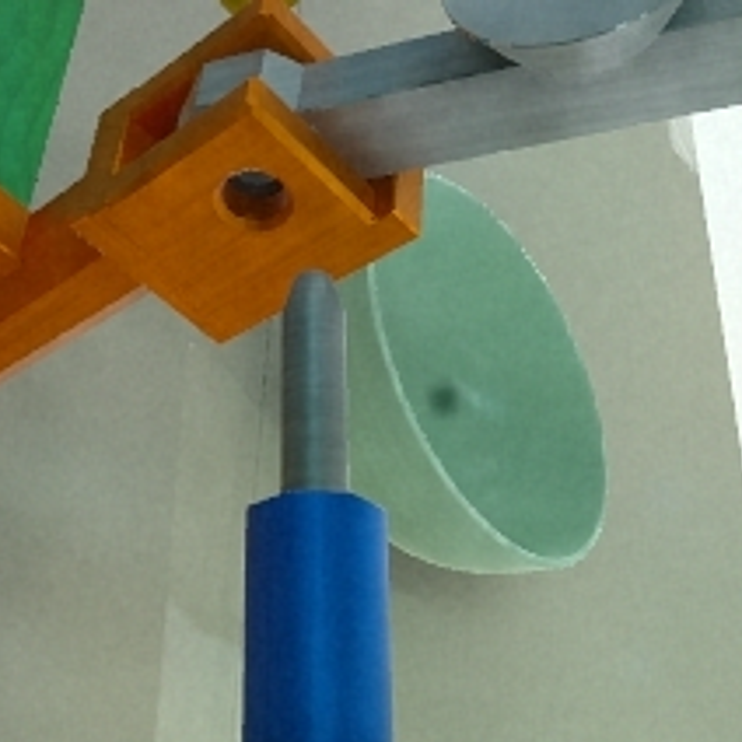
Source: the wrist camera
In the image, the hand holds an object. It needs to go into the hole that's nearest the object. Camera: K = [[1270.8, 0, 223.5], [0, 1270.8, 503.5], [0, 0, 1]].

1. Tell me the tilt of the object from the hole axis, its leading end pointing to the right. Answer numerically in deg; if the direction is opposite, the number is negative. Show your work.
Leading end at [313, 278]
30 mm back along its center line: [314, 577]
If it were straight, that would be at [282, 548]
The difference has a component of 37.9 px to the right
At about 11.93 px/mm, that's 37.9 / 11.93 = 3.2 mm
Its rear end leans asin(3.2 / 30) = 6° that way, so its leading end points to the left
So: -6

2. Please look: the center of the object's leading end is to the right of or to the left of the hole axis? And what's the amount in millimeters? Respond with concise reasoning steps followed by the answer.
Leading end at [313, 278], hole at [253, 200]
Gap along the axis ≈ 10.1 mm
Pushed straight in, it lands at [321, 203]
Its miss has a component of 68.3 px to the right
Scale that way ≈ 10.06 px/mm
Offset = 68.3 / 10.06 = 6.8 mm
So: 6.8 mm right

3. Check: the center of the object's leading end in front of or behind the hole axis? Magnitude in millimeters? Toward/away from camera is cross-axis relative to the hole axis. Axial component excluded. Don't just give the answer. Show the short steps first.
Leading end at [313, 278], hole at [253, 200]
Gap along the axis ≈ 10.1 mm
Pushed straight in, it lands at [321, 203]
Its miss has a component of 6.4 px toward the viewer
Scale that way ≈ 7.45 px/mm
Offset = 6.4 / 7.45 = 0.9 mm
So: 0.9 mm in front

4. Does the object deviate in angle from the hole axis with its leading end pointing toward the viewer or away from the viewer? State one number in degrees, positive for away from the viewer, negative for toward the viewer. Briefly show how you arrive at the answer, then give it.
If it were straight, the object would be seen about 47° from end-on
It's seen about 57° from end-on
Its rear end leans 57 - 47 = 10° away from the viewer, so its leading end points toward the viewer
So: -10

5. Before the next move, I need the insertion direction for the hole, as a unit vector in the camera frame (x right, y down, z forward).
[0.12, -0.84, 0.54]

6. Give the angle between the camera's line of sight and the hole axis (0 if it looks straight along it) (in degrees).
44

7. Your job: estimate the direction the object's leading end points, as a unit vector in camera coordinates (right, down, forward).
[0.02, -0.92, 0.39]

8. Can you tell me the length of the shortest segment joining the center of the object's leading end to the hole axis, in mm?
6.8
